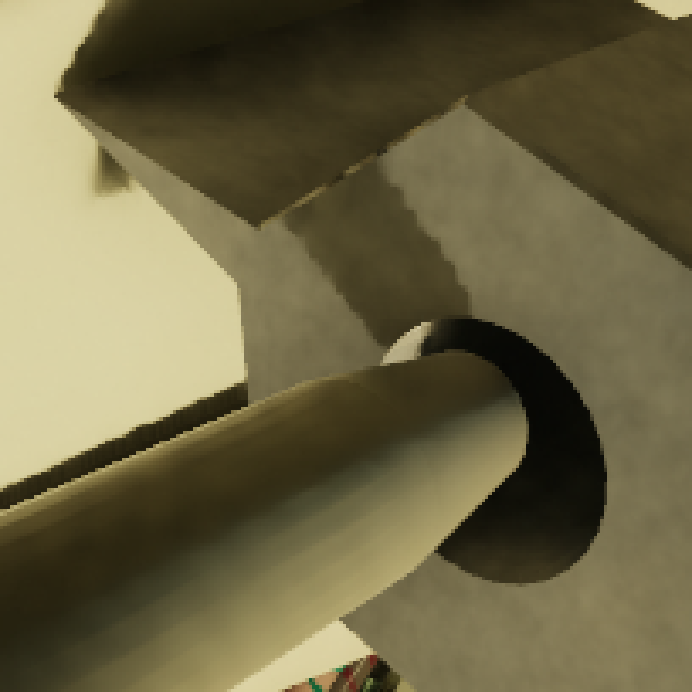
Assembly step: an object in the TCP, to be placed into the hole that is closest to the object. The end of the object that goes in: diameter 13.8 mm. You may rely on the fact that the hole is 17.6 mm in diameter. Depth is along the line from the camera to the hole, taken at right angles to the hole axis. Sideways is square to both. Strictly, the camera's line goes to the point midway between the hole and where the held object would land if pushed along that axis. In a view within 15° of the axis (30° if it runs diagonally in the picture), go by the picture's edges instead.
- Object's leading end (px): [472, 415]
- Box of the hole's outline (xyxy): [369, 317, 606, 583]
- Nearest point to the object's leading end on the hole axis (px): [465, 461]
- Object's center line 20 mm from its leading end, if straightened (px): [262, 530]
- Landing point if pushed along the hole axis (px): [488, 405]
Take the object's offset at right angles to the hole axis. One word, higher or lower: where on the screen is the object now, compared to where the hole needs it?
higher
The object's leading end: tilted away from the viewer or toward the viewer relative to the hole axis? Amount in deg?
Toward, 1°
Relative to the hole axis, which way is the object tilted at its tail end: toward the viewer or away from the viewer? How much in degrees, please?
Away, 1°
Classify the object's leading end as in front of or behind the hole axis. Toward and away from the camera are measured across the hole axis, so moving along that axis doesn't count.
In front
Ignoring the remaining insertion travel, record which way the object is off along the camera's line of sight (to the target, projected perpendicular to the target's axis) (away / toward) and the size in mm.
Toward, 2.4 mm
